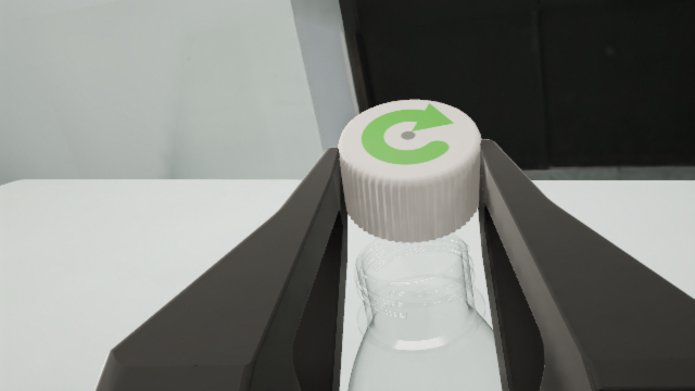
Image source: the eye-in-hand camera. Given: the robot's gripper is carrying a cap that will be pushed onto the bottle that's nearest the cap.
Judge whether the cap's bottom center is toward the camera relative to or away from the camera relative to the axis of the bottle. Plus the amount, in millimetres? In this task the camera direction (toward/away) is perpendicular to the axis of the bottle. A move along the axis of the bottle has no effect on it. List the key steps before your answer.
Bottom at [411, 194], bottle at [410, 253]
Gap along the axis ≈ 15.6 mm
Pushed straight on, it lands at [420, 252]
Its miss has a component of 0.7 px toward the camera
Scale that way ≈ 2.04 px/mm
Offset = 0.7 / 2.04 = 0.3 mm
Answer: 0.3 mm toward

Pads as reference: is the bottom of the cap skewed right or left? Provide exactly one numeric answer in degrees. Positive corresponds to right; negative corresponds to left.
0

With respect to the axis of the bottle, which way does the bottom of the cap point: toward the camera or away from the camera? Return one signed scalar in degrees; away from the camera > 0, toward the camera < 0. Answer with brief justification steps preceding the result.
Bottom at [411, 194]
10 mm back along its center line: [409, 160]
If it were straight, that would be at [405, 155]
The difference has a component of 4.6 px toward the camera
At about 1.58 px/mm, that's 4.6 / 1.58 = 2.9 mm
Its top leans asin(2.9 / 10) = 17° that way, so its bottom points away from the camera
Answer: 17

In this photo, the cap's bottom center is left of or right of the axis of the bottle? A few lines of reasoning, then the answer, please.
Bottom at [411, 194], bottle at [410, 253]
Gap along the axis ≈ 15.6 mm
Pushed straight on, it lands at [420, 252]
Its miss has a component of 10.1 px right
Scale that way ≈ 4.13 px/mm
Offset = 10.1 / 4.13 = 2.4 mm
Answer: Right

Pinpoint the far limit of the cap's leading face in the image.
[405, 153]

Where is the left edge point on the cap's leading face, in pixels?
[344, 201]

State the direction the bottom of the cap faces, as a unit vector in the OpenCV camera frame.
[0.11, 0.75, 0.65]

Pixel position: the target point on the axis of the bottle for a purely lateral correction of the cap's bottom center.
[400, 195]

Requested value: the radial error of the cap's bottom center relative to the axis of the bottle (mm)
2.5
